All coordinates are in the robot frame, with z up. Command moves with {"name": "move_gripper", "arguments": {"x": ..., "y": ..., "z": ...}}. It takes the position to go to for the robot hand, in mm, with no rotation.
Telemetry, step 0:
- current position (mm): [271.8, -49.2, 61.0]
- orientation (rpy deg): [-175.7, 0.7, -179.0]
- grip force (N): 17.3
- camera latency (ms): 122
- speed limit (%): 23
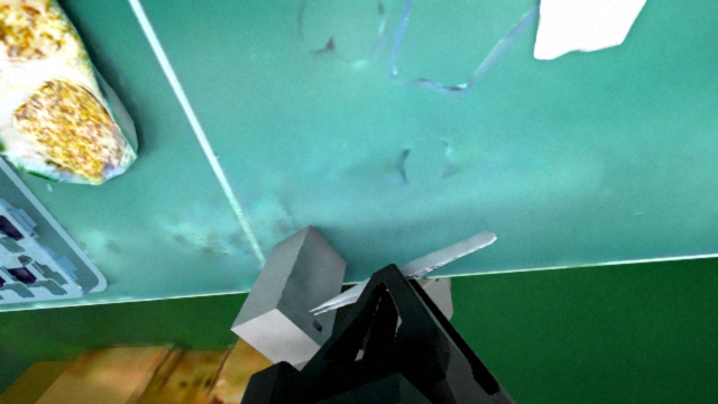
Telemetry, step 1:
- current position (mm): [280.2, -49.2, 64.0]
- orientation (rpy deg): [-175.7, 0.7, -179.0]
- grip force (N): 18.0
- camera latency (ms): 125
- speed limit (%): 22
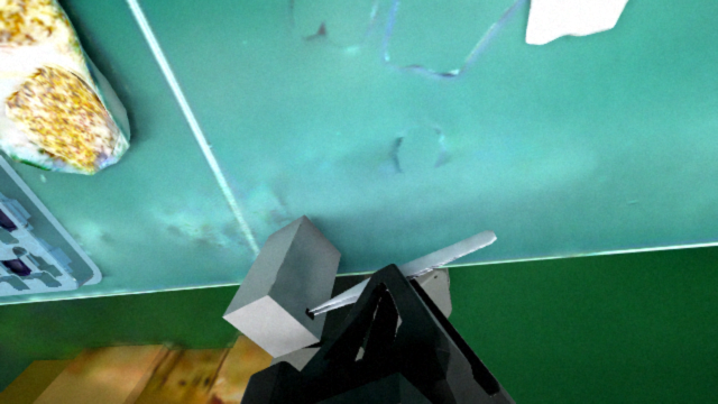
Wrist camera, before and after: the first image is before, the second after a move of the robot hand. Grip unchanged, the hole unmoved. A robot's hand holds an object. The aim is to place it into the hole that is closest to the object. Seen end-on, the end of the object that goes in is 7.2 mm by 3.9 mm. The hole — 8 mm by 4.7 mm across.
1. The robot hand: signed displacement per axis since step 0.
[8.4, 0.0, 3.0]
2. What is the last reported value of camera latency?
125 ms
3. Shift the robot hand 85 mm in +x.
{"name": "move_gripper", "arguments": {"x": 365.2, "y": -49.2, "z": 64.0}}
